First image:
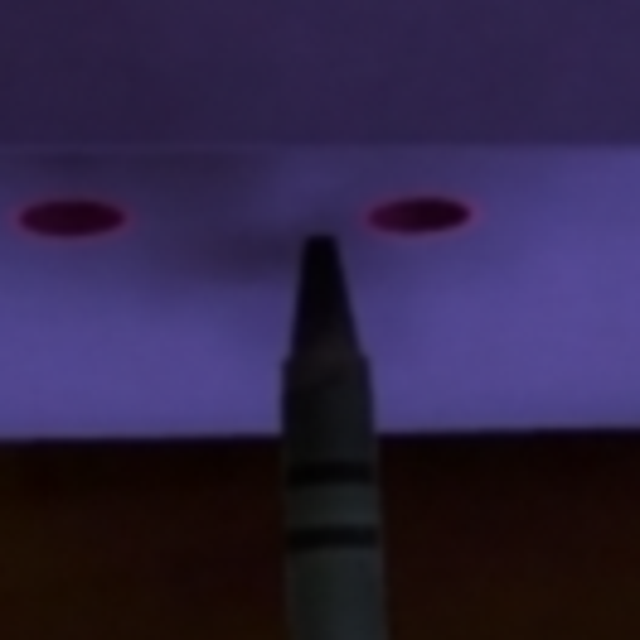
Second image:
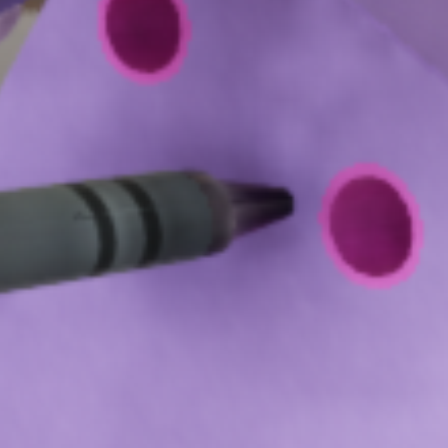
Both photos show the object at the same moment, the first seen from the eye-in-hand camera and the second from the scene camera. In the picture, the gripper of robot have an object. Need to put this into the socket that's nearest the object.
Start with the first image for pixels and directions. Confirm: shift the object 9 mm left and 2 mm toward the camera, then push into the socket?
Not yet. That move goes the wrong way. Shift the object 9 mm right and 2 mm toward the camera. Then guide it straight in.
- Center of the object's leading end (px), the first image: (319, 233)
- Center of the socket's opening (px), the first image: (419, 216)
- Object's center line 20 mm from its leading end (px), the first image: (329, 449)
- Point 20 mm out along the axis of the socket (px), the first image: (435, 432)
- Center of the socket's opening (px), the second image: (370, 227)
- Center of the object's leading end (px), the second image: (286, 201)
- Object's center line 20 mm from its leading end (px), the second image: (137, 225)
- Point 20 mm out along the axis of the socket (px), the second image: (229, 250)
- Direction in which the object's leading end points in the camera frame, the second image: [0.55, 0.00, 0.83]
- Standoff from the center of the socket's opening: 0 mm
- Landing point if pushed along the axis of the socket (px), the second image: (287, 201)
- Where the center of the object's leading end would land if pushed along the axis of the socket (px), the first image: (319, 231)
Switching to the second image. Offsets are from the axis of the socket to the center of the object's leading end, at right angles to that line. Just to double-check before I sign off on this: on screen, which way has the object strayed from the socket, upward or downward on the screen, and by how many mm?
Upward, 3 mm
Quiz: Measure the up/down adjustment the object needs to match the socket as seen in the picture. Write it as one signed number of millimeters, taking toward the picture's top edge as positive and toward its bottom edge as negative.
-3 mm
